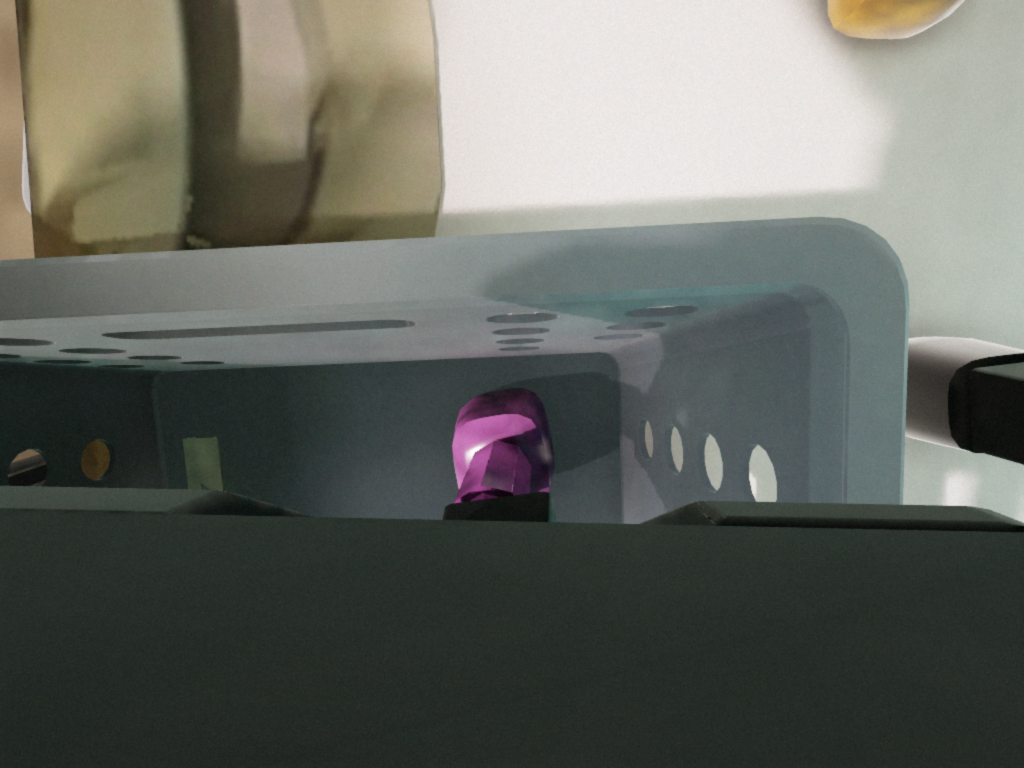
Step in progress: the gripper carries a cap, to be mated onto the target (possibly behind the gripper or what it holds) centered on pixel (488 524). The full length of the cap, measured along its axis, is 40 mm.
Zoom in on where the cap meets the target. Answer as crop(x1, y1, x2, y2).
crop(420, 440, 620, 640)
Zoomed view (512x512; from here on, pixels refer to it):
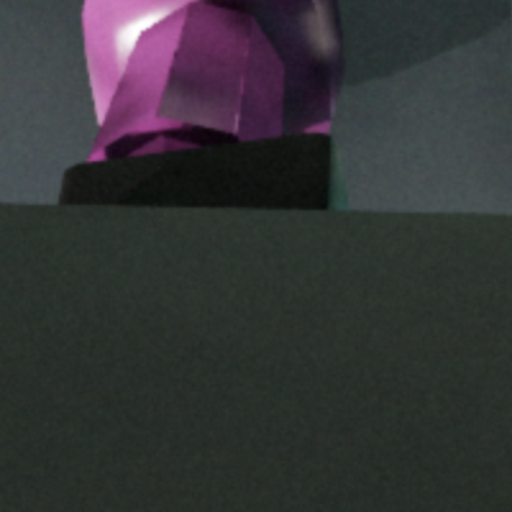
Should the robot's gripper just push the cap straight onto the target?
No. Tilt the cap's back end 9° to the near side, pivoting on its leading end. Move the cap 3.9 mm left and 2.2 mm to the near side. Then guide it straight on.
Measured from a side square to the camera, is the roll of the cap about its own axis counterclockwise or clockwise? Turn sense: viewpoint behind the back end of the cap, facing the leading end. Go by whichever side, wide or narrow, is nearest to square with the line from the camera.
counterclockwise
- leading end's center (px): (220, 271)
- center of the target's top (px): (174, 217)
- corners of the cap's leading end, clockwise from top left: (57, 166), (336, 128), (377, 373), (110, 405)
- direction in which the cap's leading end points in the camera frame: [0.05, -0.30, 0.95]
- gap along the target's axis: 3.2 mm
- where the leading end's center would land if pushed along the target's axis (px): (222, 254)
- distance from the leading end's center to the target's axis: 4.5 mm
